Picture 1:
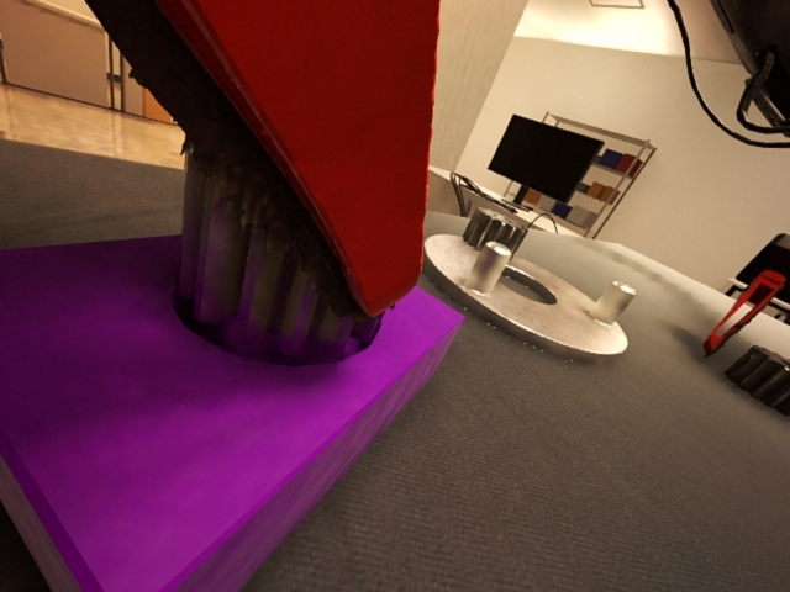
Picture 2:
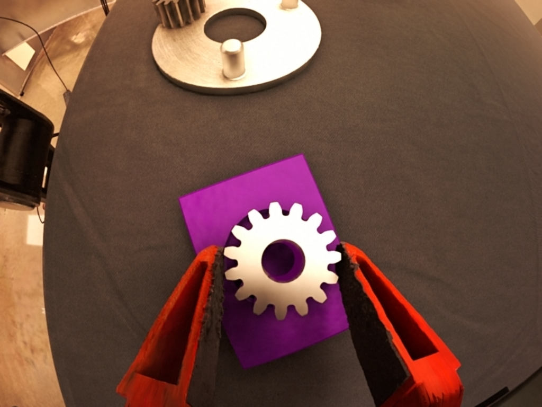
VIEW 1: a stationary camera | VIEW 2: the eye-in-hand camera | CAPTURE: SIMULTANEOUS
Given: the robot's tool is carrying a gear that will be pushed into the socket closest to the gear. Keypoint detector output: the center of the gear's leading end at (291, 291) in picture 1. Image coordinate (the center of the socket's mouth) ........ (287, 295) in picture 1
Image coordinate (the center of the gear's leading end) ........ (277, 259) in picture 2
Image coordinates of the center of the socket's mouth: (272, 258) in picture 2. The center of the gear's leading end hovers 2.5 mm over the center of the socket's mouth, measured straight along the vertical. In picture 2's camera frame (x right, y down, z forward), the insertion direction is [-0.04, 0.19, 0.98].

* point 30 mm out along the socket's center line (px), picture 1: (318, 166)
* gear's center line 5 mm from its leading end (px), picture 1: (296, 272)
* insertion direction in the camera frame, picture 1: [-0.35, 0.82, 0.45]
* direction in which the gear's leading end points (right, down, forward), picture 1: [-0.35, 0.82, 0.45]
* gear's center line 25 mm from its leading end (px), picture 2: (283, 260)
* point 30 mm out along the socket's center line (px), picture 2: (277, 260)
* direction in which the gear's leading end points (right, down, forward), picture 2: [-0.05, 0.20, 0.98]
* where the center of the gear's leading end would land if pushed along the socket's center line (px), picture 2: (277, 259)
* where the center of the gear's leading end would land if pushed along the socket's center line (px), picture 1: (289, 300)
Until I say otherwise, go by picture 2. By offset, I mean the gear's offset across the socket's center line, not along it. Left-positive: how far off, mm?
-2 mm
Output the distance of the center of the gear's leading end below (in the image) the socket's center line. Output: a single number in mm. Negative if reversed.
0
